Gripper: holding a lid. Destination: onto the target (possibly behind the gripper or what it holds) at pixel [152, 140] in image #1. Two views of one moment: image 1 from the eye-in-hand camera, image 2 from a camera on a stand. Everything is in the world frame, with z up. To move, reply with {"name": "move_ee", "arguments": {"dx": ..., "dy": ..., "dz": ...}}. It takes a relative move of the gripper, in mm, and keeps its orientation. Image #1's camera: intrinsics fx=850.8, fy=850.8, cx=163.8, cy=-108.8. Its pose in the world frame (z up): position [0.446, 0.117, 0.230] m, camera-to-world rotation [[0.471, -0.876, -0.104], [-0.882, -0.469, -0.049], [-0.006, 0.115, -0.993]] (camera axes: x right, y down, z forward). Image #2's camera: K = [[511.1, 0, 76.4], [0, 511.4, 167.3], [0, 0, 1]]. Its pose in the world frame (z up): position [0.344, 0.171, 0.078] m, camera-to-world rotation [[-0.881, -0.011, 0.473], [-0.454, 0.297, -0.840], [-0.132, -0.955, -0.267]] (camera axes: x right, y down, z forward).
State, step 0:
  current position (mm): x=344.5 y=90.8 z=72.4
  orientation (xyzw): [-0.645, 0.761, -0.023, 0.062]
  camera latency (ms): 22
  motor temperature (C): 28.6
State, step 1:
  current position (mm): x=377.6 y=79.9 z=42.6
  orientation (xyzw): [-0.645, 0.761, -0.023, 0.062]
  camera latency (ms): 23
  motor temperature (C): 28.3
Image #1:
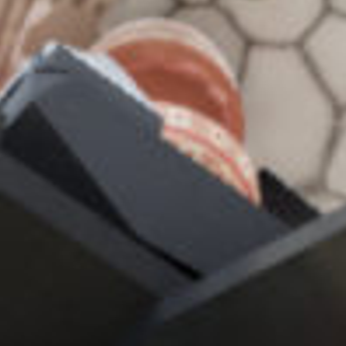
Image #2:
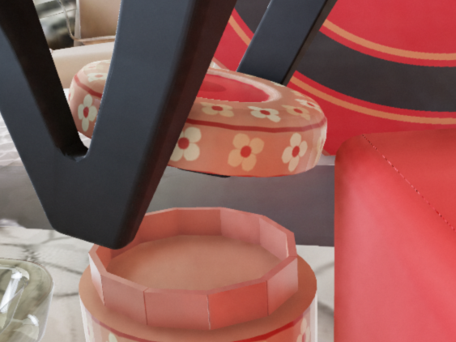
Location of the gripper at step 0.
x=344.5 y=90.8 z=72.4
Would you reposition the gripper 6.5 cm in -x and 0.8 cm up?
{"name": "move_ee", "arguments": {"dx": -65.0, "dy": 0.0, "dz": 8.0}}
